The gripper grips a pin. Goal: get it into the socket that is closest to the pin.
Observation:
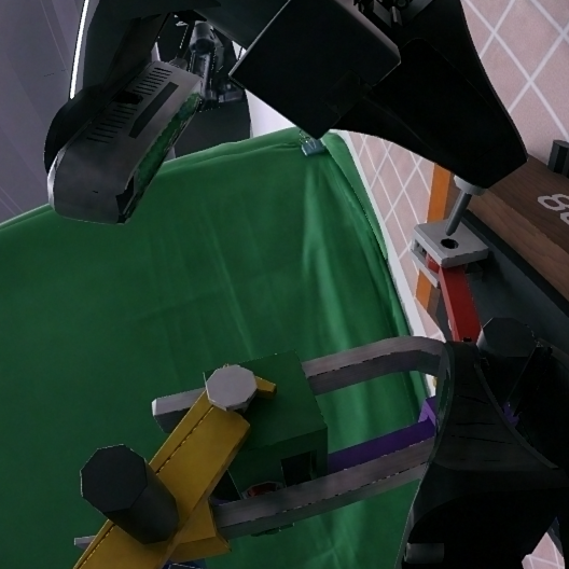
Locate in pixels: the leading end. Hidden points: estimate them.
(447, 234)
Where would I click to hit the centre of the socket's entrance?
(449, 243)
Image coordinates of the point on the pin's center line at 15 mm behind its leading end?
(460, 207)
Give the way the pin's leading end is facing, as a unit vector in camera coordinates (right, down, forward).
[-0.19, 0.65, 0.73]
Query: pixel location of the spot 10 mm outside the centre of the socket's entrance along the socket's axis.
(453, 224)
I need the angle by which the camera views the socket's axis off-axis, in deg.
57°
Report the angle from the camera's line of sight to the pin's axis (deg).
55°
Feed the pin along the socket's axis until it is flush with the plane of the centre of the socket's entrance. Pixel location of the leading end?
(445, 245)
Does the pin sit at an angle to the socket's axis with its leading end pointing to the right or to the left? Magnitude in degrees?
Left, 12°
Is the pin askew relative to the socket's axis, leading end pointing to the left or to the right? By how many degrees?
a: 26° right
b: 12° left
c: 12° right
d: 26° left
b
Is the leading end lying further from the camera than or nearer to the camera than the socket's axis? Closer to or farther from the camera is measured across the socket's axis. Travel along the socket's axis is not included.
Nearer
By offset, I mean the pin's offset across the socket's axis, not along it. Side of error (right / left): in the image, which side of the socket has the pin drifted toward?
Left
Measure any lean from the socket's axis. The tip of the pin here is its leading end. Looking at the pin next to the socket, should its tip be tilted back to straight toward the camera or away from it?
Its tip should be tilted back toward the camera.
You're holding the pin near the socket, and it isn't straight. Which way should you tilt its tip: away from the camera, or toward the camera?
toward
